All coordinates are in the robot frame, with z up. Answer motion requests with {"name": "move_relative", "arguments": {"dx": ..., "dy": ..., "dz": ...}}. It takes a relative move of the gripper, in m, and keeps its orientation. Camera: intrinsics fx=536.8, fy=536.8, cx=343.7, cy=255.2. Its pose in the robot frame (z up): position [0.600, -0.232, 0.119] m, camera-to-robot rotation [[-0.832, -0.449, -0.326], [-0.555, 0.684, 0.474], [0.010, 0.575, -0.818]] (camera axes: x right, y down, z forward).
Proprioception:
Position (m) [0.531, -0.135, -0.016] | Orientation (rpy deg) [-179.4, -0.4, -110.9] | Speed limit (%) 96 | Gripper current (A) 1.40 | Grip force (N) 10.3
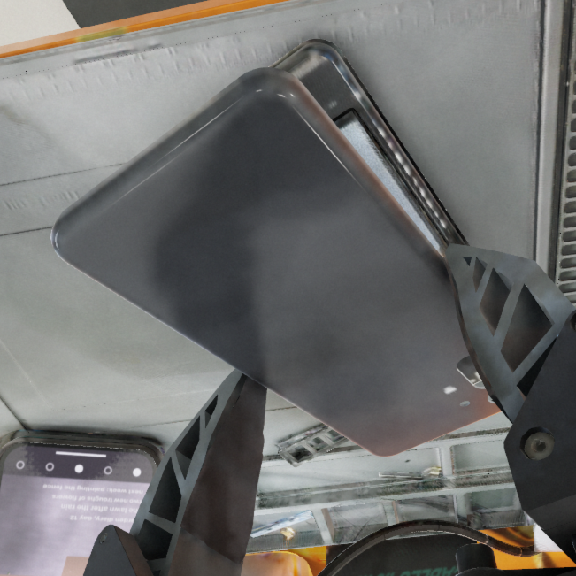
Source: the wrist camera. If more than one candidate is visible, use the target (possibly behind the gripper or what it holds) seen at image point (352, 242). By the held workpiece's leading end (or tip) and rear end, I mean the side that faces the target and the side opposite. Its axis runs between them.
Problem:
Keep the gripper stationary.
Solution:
{"name": "move_relative", "arguments": {"dx": 0.000, "dy": 0.000, "dz": 0.000}}
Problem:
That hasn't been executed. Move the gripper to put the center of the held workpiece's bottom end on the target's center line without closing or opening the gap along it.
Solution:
{"name": "move_relative", "arguments": {"dx": 0.002, "dy": -0.008, "dz": 0.000}}
